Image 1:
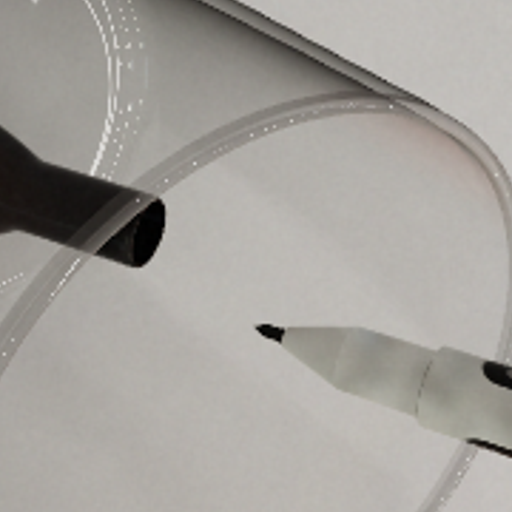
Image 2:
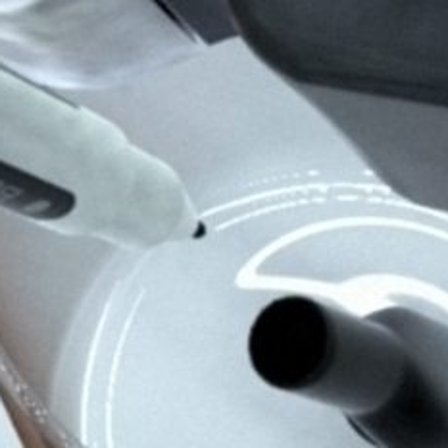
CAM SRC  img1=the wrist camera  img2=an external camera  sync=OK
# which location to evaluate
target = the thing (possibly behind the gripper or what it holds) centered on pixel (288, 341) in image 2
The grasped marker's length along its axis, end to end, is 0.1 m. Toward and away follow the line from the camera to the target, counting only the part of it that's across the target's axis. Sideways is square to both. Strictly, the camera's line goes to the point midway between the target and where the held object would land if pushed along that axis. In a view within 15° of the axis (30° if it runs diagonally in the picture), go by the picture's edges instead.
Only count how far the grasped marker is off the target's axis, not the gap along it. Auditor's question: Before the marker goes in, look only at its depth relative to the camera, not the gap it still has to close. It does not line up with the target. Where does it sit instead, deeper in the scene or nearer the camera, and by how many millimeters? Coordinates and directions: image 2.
Deeper in the scene, 3.5 mm
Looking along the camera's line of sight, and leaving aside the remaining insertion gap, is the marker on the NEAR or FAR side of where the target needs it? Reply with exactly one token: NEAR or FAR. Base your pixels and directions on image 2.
FAR
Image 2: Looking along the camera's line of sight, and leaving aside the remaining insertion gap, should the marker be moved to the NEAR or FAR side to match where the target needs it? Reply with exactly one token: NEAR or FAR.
NEAR
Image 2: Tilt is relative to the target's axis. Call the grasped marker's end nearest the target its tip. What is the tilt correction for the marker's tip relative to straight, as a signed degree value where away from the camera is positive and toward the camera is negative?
-3.7°
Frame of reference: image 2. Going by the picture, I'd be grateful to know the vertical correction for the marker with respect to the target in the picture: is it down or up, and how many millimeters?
Down, 7.1 mm
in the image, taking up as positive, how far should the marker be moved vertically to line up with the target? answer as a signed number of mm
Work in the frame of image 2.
-7.1 mm
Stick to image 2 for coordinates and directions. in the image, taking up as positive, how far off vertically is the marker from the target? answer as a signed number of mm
+7.1 mm
